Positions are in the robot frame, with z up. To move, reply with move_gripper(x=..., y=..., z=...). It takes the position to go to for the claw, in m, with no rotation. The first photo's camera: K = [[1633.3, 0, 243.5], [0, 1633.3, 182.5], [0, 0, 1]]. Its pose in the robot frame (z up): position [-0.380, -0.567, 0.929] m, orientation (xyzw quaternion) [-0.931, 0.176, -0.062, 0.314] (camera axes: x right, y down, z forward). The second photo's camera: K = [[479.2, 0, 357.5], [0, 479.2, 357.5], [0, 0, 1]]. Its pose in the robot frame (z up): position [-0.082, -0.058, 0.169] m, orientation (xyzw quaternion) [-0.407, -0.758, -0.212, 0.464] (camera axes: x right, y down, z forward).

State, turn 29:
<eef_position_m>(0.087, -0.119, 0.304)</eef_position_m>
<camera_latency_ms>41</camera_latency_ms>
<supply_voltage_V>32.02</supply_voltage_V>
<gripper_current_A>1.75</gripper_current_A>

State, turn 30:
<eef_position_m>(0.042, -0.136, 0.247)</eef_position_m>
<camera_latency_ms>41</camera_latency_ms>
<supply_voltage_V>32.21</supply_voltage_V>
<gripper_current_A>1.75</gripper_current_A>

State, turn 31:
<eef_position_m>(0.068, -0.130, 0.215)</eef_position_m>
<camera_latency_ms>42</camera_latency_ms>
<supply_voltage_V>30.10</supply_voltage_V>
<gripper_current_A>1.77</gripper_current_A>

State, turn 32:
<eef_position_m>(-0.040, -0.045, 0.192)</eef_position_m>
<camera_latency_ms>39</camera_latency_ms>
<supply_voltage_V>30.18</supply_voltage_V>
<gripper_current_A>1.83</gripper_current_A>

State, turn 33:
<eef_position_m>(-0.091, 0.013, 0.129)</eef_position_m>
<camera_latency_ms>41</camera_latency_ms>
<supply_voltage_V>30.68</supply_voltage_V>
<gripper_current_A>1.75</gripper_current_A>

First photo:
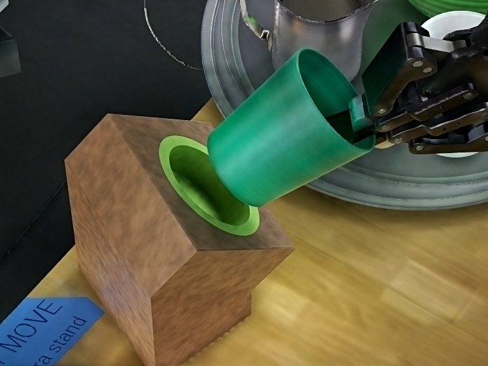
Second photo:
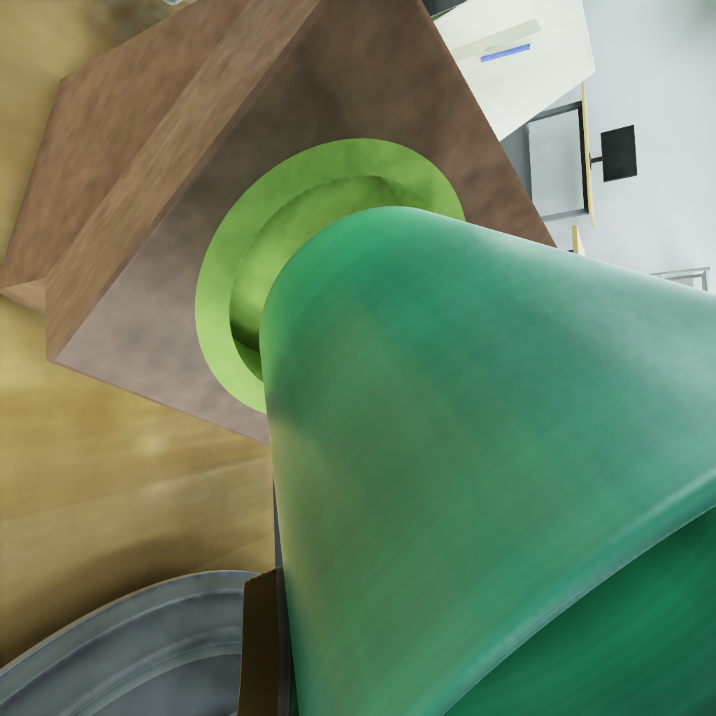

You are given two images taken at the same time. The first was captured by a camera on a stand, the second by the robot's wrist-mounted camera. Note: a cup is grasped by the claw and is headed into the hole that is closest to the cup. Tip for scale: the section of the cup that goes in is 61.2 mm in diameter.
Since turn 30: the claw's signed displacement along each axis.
(-0.133, 0.149, -0.118)
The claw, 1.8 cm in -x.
move_gripper(x=-0.109, y=0.013, z=0.129)
